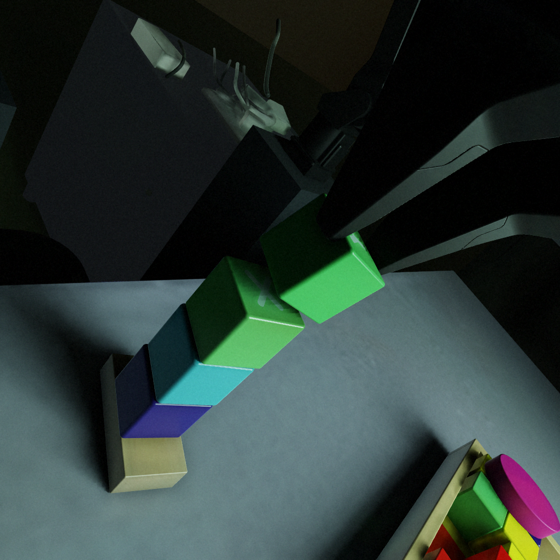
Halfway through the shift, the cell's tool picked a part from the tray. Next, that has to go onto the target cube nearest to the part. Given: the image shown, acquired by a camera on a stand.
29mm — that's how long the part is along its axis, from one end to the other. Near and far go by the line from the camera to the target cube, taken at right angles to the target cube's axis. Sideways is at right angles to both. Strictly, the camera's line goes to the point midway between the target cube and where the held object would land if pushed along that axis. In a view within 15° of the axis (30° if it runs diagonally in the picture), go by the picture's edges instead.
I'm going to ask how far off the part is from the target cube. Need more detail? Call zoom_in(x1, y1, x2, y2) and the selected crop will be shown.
zoom_in(190, 160, 420, 390)
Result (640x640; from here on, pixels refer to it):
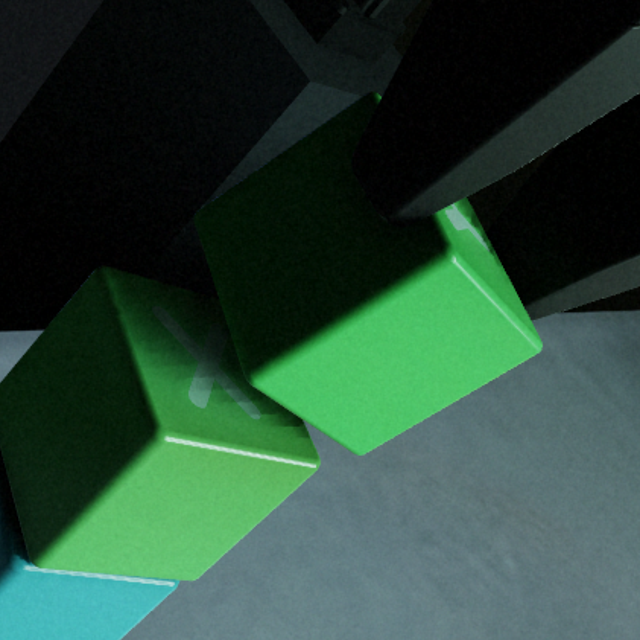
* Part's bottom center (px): [275, 338]
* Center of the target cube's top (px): [213, 363]
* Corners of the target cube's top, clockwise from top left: [95, 258], [256, 305], [328, 467], [159, 436]
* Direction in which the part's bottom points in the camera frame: [-0.80, 0.51, 0.31]
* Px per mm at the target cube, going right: 7.6
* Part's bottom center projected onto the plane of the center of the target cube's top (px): [247, 365]
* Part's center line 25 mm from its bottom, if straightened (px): [399, 211]
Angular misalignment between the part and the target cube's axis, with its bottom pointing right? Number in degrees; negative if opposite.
-12.6
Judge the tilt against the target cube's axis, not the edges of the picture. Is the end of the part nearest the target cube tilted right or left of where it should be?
left
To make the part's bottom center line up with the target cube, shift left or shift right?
Left
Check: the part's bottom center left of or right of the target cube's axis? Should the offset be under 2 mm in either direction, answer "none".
Right
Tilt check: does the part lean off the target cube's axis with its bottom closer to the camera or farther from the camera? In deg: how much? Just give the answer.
Closer, 9.7°
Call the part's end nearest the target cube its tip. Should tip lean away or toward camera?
away
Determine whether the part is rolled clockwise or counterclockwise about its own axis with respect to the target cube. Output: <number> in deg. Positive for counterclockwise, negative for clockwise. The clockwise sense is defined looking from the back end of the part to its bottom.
-2.9
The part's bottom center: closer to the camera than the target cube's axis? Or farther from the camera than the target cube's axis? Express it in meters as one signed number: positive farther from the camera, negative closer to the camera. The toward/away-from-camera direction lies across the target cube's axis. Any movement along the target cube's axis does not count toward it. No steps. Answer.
0.0060
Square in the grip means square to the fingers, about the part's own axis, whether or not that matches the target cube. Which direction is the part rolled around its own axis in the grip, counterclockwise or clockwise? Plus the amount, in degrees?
Clockwise, 3.0°
